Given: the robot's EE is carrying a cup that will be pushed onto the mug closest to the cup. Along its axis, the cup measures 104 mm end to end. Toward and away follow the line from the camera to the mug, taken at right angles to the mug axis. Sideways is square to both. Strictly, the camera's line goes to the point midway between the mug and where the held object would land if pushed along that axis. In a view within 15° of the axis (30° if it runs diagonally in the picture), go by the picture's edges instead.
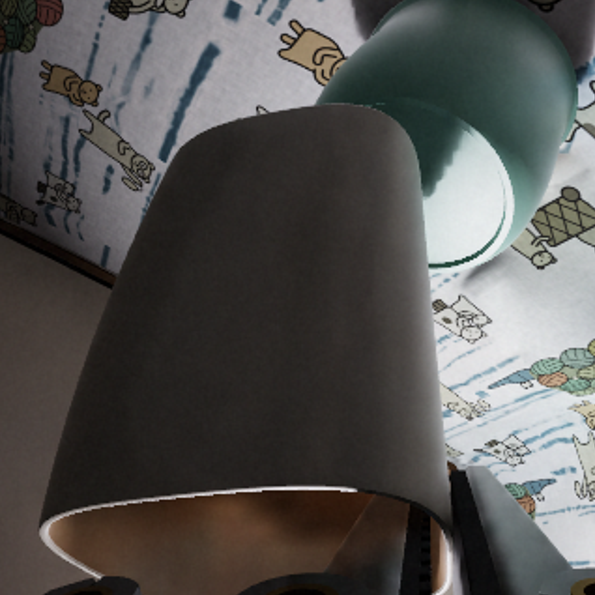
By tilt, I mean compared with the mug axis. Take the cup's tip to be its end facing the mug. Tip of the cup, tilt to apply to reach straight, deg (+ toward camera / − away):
9°
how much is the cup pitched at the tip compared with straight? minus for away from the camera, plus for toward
-9°
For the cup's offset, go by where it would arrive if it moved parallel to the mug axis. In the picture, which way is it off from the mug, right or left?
left
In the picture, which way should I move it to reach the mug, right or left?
right
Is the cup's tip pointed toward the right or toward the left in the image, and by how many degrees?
Toward the left, 15°
